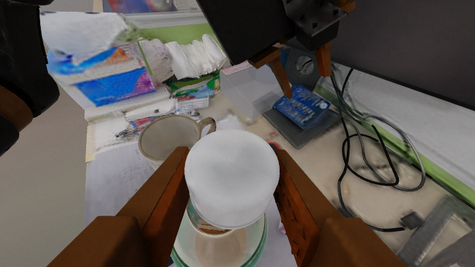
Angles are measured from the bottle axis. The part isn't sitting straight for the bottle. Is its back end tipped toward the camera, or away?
Away
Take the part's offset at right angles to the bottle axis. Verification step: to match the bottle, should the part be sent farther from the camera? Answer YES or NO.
NO
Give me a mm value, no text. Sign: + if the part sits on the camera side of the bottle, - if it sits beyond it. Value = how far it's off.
-1.3
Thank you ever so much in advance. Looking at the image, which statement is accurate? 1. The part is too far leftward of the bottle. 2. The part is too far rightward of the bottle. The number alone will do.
2
